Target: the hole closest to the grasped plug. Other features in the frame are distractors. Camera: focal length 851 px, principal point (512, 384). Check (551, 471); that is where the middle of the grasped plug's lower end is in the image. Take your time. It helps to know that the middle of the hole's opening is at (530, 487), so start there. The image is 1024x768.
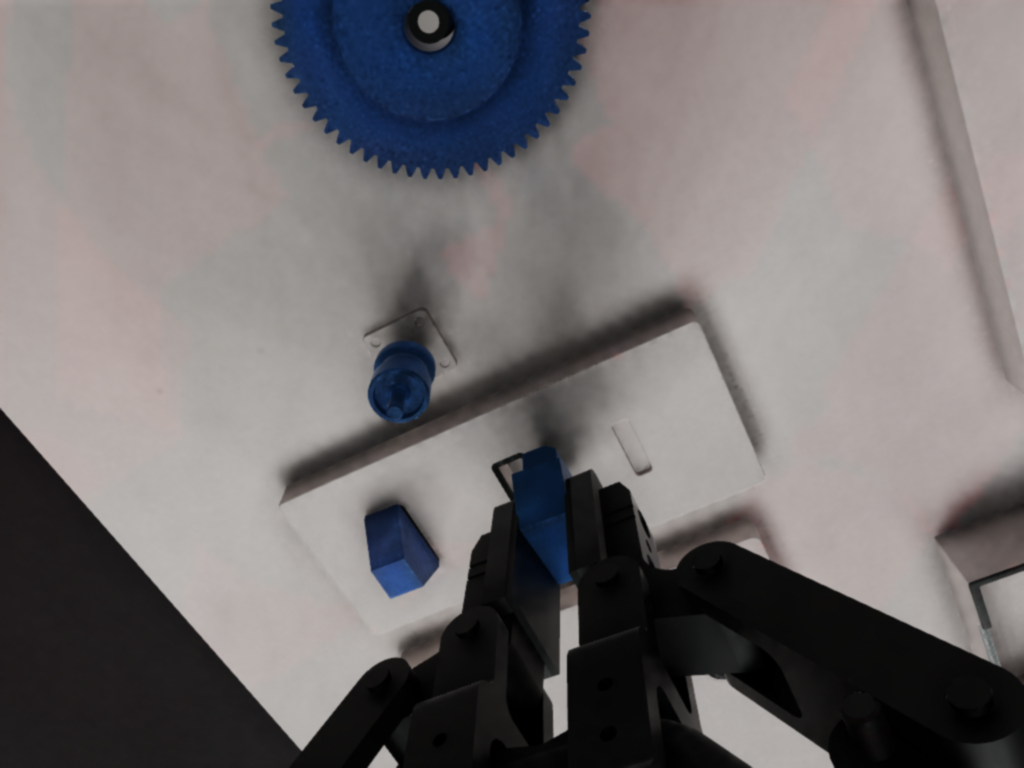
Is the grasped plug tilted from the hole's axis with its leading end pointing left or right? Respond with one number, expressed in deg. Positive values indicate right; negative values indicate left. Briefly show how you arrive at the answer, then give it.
Leading end at (551, 471)
20 mm back along its center line: (559, 530)
If it were straight, that would be at (555, 519)
The difference has a component of 3.7 px right
At about 4.41 px/mm, that's 3.7 / 4.41 = 0.8 mm
Its back end leans asin(0.8 / 20) = 2° that way, so its leading end points left
So: -2

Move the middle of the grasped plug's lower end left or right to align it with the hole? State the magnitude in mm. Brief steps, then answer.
Leading end at (551, 471), hole at (530, 487)
Gap along the axis ≈ 5.0 mm
Pushed straight in, it lands at (550, 460)
Its miss has a component of 21.1 px right
Scale that way ≈ 3.94 px/mm
Offset = 21.1 / 3.94 = 5.4 mm
So: Left, 5.4 mm

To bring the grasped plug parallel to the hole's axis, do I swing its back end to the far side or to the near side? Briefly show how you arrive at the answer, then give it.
Leading end at (551, 471)
20 mm back along its center line: (559, 530)
If it were straight, that would be at (555, 519)
The difference has a component of 11.8 px to the far side
At about 3.6 px/mm, that's 11.8 / 3.6 = 3.3 mm
Its back end leans asin(3.3 / 20) = 9° that way, so its leading end points to the near side
So: Near side

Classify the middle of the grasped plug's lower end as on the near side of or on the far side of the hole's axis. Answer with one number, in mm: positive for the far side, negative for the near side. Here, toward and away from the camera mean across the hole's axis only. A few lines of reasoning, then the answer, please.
Leading end at (551, 471), hole at (530, 487)
Gap along the axis ≈ 5.0 mm
Pushed straight in, it lands at (550, 460)
Its miss has a component of 26.0 px to the near side
Scale that way ≈ 3.32 px/mm
Offset = 26.0 / 3.32 = 7.8 mm
So: -7.8
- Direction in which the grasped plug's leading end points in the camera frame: [-0.06, -0.59, 0.81]
